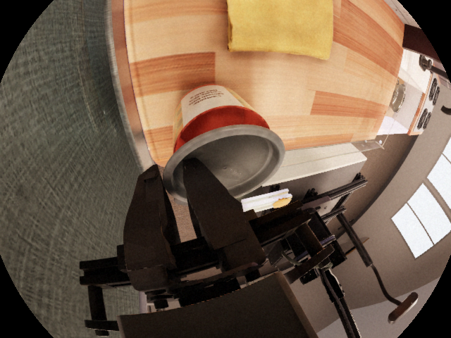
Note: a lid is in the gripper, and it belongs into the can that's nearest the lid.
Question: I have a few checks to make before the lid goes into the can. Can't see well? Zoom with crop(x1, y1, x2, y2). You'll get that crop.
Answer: crop(130, 50, 310, 230)
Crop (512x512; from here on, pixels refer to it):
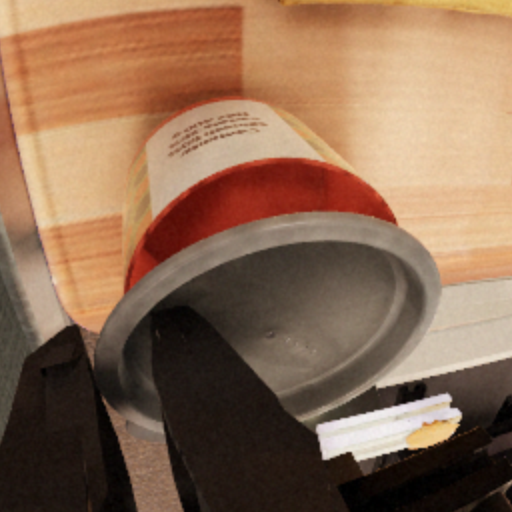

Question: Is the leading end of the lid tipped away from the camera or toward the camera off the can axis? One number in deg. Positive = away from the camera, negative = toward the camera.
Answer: -13

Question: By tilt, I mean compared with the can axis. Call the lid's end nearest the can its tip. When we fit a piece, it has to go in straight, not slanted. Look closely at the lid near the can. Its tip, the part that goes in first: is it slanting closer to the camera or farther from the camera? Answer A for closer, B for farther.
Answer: A

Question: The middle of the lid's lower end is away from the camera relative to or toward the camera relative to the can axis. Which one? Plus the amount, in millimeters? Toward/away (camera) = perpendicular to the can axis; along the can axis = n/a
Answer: Toward, 3.6 mm

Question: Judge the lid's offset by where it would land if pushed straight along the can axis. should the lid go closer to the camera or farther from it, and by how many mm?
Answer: farther from the camera, 3.6 mm

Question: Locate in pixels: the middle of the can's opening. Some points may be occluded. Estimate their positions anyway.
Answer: (272, 297)

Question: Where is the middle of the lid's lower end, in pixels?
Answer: (268, 330)

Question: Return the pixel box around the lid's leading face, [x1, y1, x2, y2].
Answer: [121, 217, 402, 402]

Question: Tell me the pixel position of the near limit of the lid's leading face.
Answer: (223, 233)

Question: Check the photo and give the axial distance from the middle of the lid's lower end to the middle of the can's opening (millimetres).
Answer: 12.9 mm

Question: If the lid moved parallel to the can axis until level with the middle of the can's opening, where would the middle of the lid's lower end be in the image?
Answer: (253, 291)

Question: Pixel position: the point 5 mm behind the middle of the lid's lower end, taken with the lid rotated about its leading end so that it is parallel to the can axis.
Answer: (275, 347)
